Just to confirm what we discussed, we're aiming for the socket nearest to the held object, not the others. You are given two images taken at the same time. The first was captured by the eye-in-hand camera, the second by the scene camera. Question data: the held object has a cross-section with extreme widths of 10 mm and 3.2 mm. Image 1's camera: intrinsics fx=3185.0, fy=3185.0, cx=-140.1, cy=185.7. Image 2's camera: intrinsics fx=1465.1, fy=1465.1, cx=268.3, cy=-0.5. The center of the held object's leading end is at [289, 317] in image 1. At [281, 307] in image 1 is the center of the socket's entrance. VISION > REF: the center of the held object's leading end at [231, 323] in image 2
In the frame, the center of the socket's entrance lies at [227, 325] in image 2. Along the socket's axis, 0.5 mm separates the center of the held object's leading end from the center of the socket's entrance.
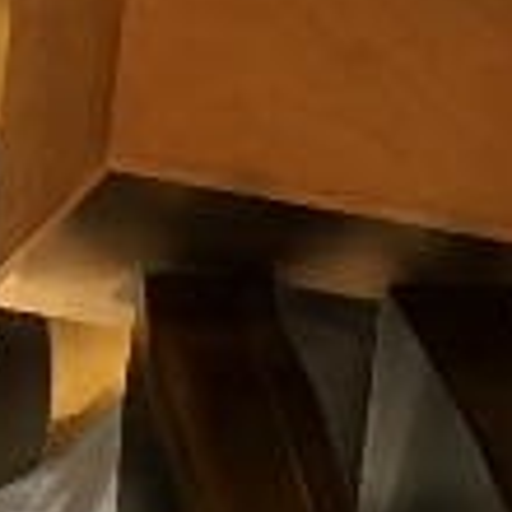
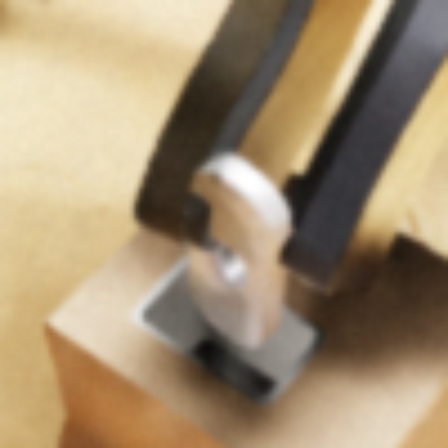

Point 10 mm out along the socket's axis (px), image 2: [221, 264]
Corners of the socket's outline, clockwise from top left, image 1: [122, 301], [165, 264], [447, 313], [391, 348]
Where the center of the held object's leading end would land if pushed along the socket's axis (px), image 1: [290, 308]
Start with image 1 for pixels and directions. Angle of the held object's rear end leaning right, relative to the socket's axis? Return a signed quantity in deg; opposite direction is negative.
6
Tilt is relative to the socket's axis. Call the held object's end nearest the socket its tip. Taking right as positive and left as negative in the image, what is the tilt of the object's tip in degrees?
-6°
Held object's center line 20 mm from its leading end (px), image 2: [241, 203]
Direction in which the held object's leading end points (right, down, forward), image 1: [0.02, -0.96, 0.28]
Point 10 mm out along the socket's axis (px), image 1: [264, 483]
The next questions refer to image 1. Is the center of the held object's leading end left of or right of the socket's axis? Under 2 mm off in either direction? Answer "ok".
ok
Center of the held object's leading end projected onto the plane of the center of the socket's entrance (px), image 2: [232, 326]
